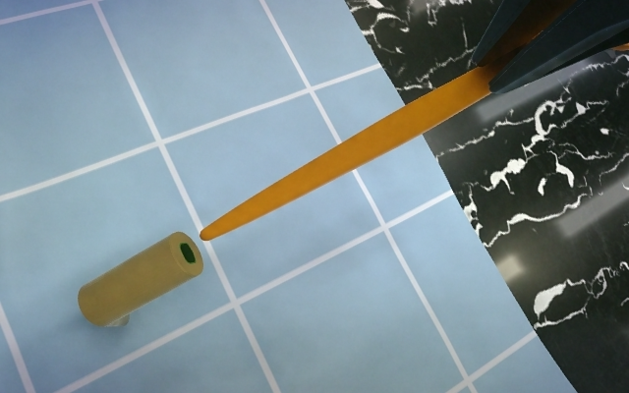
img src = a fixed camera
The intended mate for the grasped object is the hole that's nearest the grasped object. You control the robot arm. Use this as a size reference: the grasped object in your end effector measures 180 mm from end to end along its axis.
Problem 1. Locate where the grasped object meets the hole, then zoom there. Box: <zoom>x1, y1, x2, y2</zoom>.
<zoom>130, 190, 260, 320</zoom>
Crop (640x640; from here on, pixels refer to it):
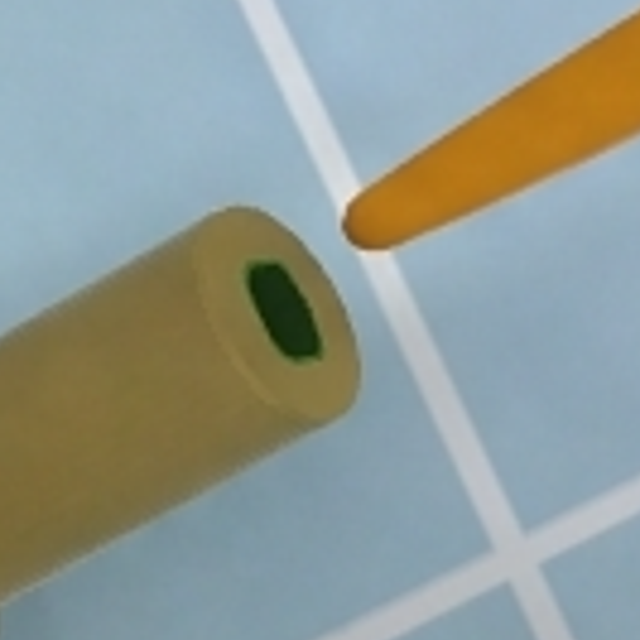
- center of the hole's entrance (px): (285, 311)
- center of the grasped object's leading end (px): (347, 236)
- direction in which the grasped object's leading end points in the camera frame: [-0.87, 0.47, 0.16]
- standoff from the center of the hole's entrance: 5.3 mm
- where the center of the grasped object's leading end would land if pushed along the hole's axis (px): (284, 272)
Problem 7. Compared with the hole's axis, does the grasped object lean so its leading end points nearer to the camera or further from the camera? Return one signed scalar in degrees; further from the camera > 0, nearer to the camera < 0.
-1
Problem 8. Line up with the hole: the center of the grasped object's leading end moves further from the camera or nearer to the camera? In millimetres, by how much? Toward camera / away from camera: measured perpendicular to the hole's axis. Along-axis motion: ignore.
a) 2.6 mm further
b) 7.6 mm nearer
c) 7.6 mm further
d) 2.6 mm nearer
d
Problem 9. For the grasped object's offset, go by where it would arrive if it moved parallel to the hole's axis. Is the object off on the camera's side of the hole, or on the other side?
the other side
